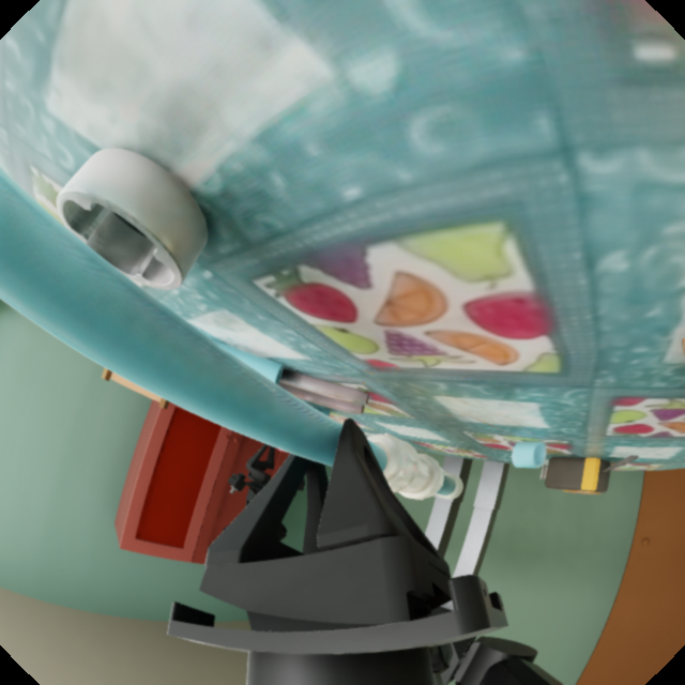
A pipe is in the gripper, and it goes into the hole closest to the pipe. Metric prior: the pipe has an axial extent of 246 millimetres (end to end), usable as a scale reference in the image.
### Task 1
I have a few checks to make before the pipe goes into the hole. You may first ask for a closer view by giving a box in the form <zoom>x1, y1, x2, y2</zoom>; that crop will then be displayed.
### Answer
<zoom>270, 360, 440, 530</zoom>
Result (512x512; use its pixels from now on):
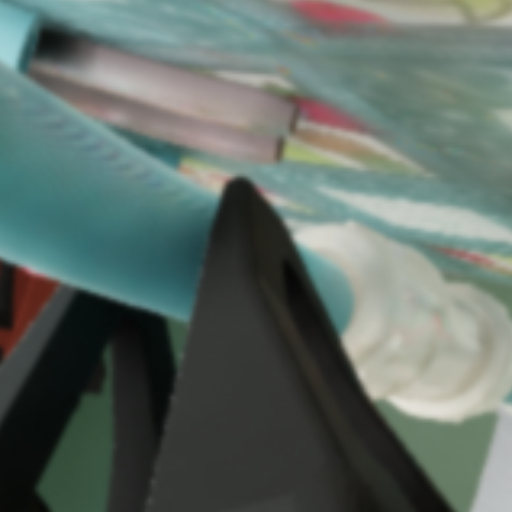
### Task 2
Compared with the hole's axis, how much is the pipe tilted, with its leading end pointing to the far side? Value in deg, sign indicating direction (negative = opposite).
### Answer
7
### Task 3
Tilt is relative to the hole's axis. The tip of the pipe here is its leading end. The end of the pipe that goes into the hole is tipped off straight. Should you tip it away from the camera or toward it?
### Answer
toward
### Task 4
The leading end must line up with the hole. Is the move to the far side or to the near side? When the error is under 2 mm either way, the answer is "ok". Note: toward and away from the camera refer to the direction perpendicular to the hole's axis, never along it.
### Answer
far side
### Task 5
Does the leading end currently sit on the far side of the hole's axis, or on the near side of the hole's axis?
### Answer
near side
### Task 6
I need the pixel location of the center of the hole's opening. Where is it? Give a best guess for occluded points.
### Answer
(315, 297)
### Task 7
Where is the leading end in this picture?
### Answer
(308, 305)
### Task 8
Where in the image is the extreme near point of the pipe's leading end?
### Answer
(351, 324)
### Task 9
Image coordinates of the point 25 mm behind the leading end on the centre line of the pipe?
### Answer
(258, 283)
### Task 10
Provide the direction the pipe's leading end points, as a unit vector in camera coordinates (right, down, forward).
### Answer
[0.45, 0.48, 0.75]
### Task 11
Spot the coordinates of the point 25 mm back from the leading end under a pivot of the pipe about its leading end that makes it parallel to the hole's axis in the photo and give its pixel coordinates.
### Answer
(244, 277)
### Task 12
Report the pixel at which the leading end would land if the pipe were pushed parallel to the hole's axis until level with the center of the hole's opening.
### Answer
(326, 313)
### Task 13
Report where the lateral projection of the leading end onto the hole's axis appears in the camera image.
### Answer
(297, 288)
